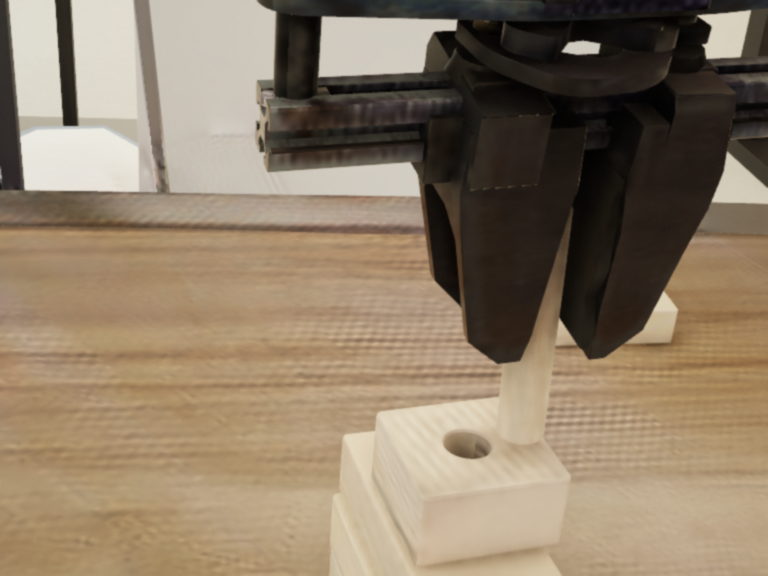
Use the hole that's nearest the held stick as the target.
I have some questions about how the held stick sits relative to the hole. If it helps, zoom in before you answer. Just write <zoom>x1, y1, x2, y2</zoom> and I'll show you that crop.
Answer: <zoom>370, 280, 600, 510</zoom>
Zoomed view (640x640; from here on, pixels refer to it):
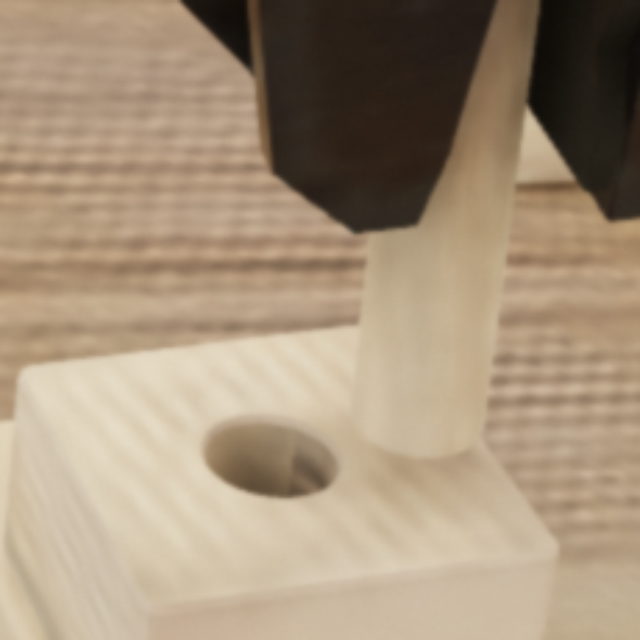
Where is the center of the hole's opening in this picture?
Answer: (272, 452)
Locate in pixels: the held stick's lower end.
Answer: (416, 422)
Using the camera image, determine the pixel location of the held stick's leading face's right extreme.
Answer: (483, 431)
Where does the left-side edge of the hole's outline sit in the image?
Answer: (204, 441)
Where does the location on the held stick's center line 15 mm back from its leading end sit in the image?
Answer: (438, 237)
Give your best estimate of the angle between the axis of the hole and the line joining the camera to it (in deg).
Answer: 55 degrees
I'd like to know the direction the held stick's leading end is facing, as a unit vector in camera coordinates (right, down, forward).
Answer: [-0.04, 0.89, 0.46]
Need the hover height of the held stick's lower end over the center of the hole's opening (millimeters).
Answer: 4.5 mm
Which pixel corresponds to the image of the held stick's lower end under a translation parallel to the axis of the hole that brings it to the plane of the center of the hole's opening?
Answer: (408, 475)
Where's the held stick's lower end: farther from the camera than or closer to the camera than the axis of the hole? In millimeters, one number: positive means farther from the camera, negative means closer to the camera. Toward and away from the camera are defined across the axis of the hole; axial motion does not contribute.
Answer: -0.3
